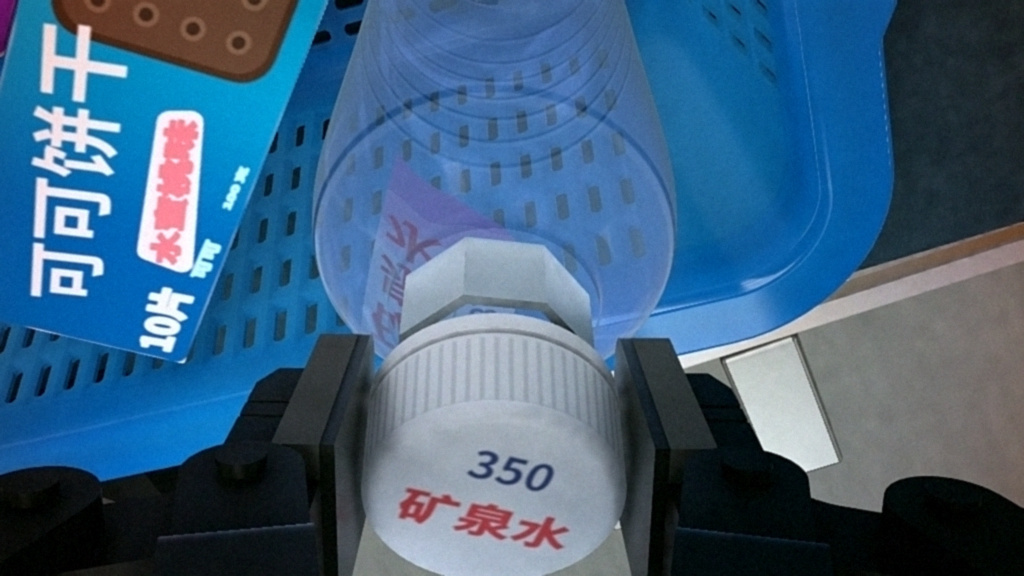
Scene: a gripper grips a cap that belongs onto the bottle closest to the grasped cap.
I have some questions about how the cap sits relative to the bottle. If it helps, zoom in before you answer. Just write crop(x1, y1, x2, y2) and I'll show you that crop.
crop(260, 80, 690, 510)
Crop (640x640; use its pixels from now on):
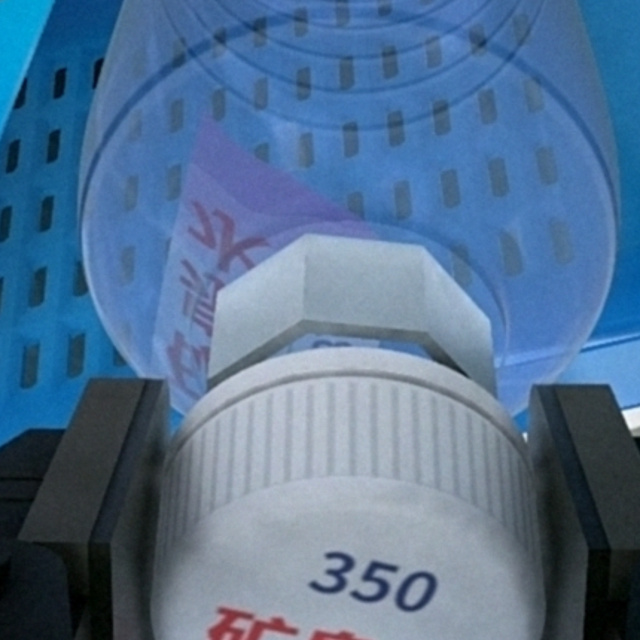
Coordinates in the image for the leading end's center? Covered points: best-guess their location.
[348, 485]
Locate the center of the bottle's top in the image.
[347, 440]
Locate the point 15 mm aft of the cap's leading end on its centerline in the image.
[348, 614]
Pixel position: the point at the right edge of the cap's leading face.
[533, 485]
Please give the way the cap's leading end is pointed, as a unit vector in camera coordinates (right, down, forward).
[-0.01, -0.63, 0.77]
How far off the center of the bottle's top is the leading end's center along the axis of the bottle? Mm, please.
2 mm
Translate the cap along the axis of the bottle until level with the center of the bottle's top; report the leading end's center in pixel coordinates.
[348, 468]
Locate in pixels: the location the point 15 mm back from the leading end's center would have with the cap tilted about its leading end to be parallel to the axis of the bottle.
[347, 607]
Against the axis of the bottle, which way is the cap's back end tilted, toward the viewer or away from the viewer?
away
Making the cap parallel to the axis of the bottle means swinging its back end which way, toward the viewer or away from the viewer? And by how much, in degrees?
toward, 4 deg
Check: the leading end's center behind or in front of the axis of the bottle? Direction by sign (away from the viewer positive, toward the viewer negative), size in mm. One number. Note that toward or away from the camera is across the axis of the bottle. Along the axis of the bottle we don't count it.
3
